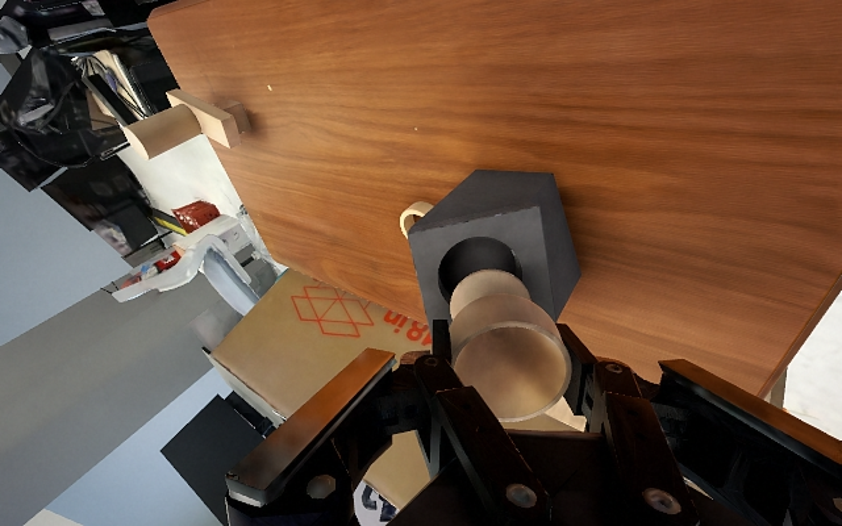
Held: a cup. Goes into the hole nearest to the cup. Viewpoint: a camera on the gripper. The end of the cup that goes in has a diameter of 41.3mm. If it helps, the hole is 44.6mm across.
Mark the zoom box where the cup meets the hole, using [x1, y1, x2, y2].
[380, 210, 600, 430]
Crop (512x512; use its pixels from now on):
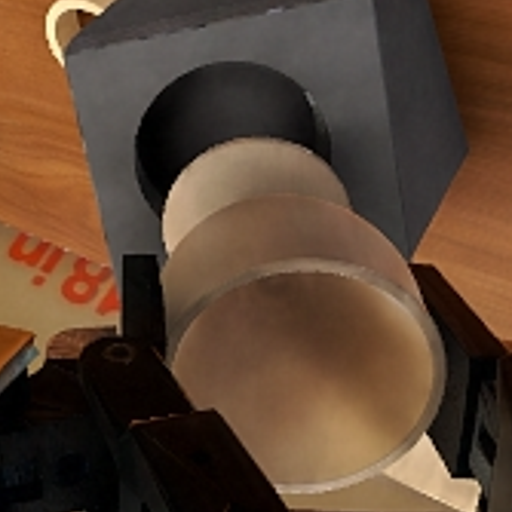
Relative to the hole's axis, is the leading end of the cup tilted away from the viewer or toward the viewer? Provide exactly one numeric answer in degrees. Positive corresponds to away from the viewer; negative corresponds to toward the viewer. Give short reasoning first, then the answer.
If it were straight, the cup would be seen about 22° from end-on
It's seen about 28° from end-on
Its back end leans 28 - 22 = 6° away from the viewer, so its leading end points toward the viewer
Answer: -6
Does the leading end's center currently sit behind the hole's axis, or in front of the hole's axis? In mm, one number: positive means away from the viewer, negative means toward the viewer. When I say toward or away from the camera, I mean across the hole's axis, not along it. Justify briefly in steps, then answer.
Leading end at (254, 219), hole at (231, 157)
Gap along the axis ≈ 5.2 mm
Pushed straight in, it lands at (252, 211)
Its miss has a component of 57.6 px away from the viewer
Scale that way ≈ 4.14 px/mm
Offset = 57.6 / 4.14 = 13.9 mm
Answer: 13.9
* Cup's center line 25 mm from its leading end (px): (270, 278)
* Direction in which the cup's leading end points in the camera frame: [0.05, -0.36, 0.93]
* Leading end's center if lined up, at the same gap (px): (234, 164)
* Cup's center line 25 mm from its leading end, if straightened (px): (269, 264)
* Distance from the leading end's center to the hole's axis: 13.9 mm
